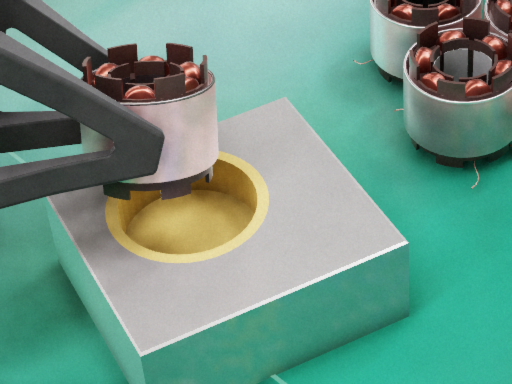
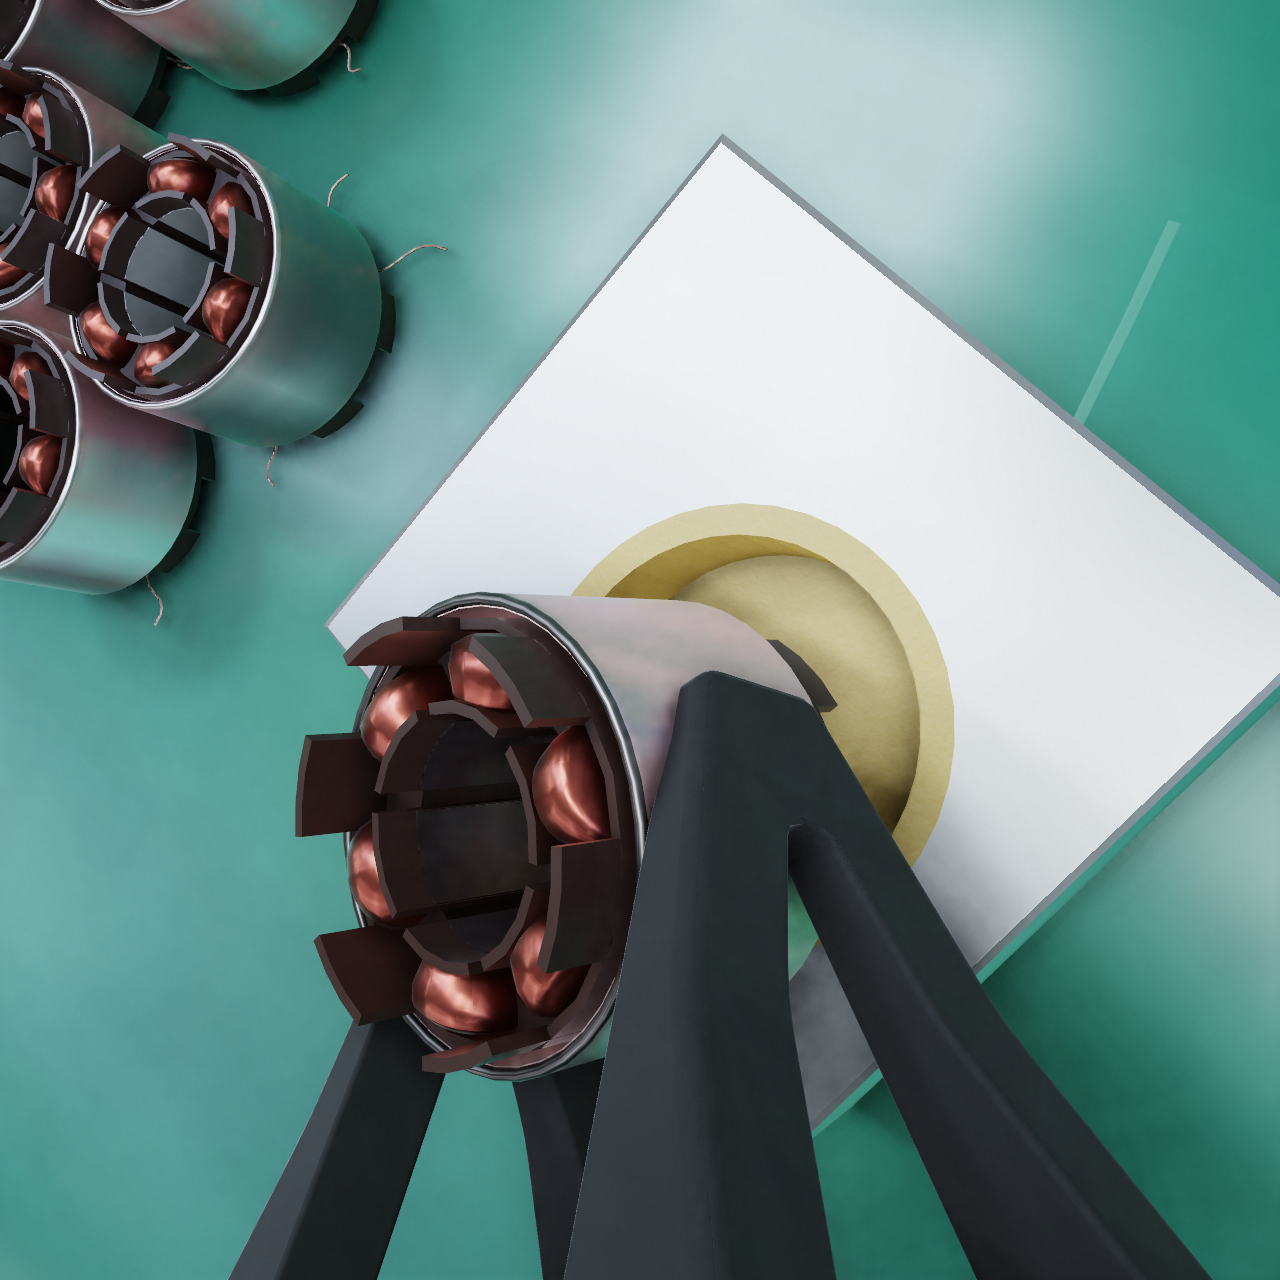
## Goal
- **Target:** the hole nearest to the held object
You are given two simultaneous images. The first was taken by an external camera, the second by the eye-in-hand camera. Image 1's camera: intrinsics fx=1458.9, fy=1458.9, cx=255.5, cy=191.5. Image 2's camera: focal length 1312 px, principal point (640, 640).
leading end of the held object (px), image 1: (152, 177)
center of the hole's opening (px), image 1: (186, 203)
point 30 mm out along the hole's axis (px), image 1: (177, 137)
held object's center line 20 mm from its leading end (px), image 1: (148, 121)
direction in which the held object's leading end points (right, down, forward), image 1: [0.03, 0.92, 0.39]
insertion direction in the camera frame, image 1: [0.07, 0.72, 0.68]
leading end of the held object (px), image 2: (716, 804)
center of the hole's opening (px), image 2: (725, 728)
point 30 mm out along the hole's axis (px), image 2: (619, 716)
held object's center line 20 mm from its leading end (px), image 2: (584, 820)
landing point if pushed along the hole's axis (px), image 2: (760, 802)
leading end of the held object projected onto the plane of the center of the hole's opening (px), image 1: (157, 208)

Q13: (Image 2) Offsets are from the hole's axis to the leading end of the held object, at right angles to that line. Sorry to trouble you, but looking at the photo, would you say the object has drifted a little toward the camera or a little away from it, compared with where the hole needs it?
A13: toward

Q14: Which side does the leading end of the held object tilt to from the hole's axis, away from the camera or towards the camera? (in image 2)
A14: towards

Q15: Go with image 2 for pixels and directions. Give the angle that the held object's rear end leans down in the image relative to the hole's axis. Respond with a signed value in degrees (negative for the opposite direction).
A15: 5

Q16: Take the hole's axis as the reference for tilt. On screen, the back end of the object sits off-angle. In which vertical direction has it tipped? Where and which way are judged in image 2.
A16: Down

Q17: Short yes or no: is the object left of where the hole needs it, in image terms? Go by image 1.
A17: Yes

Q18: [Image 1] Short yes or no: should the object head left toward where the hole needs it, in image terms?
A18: No
